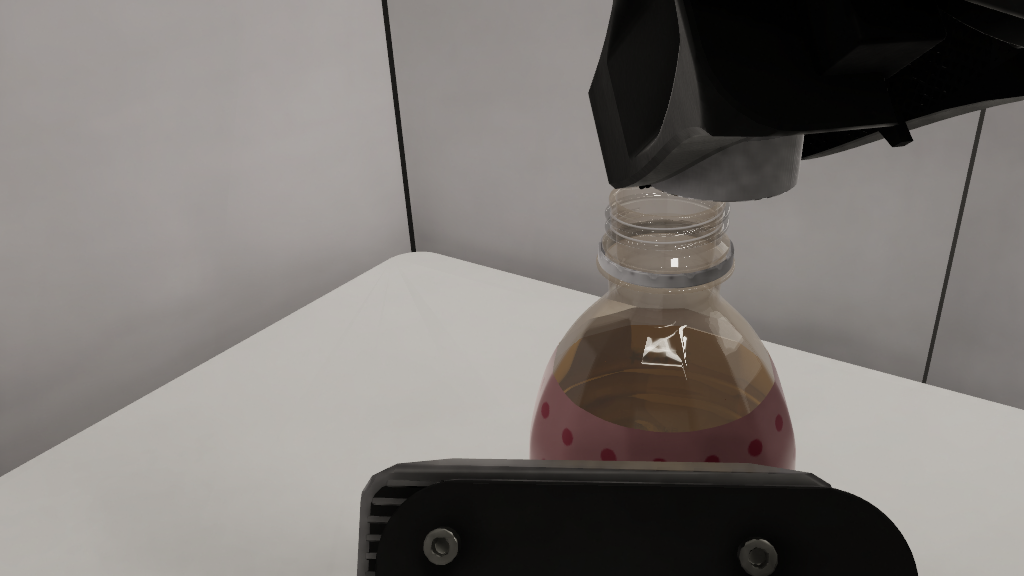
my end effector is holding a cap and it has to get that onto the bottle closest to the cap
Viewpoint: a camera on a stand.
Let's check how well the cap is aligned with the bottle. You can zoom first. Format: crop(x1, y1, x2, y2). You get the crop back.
crop(500, 10, 900, 410)
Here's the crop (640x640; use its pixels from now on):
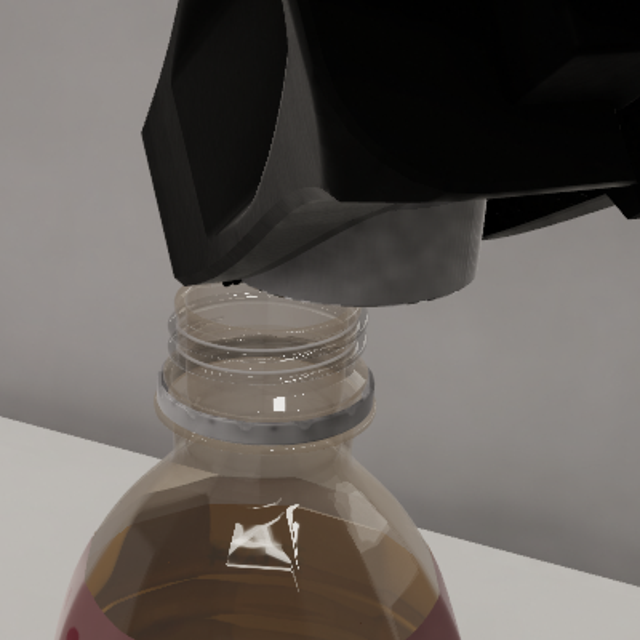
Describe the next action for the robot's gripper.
Move the cap 10.0 mm left and 12.7 mm away from the camera. Then slide it straight on.
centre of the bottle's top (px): (266, 295)
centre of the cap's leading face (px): (347, 263)
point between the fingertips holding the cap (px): (315, 178)
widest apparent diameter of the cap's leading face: 254 px
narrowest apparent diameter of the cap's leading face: 82 px
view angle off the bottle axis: 69°
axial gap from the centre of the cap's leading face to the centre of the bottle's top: 9.4 mm
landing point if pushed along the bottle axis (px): (342, 334)
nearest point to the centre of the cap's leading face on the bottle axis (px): (268, 228)
